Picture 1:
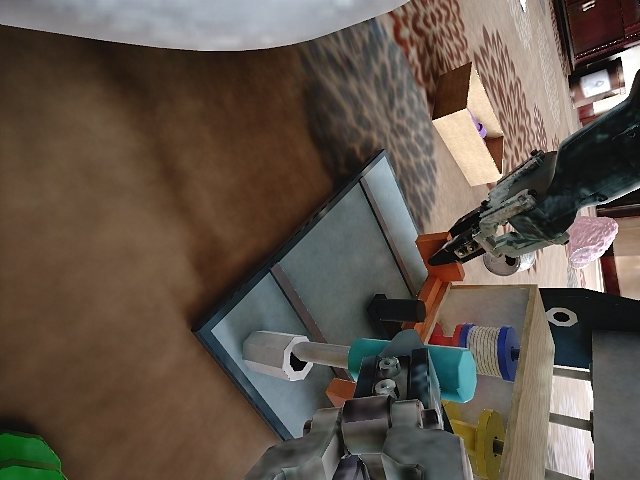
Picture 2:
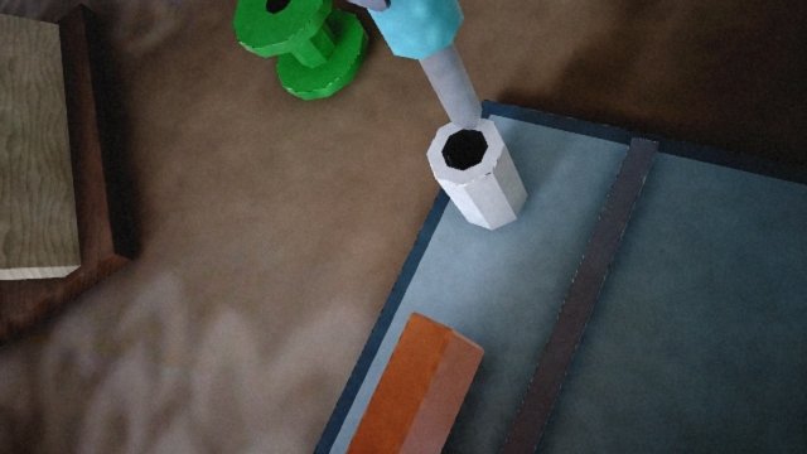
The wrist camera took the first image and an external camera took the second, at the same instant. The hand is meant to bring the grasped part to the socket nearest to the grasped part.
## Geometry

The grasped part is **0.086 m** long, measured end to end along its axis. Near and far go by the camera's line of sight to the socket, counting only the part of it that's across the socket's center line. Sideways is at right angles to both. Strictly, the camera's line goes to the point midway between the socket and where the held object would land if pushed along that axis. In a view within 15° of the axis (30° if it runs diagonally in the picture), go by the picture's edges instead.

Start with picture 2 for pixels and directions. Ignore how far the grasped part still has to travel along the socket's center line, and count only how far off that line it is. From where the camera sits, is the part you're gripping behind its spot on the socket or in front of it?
Behind
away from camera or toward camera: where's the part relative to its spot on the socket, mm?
away from camera, 5.2 mm
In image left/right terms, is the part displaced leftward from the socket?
No
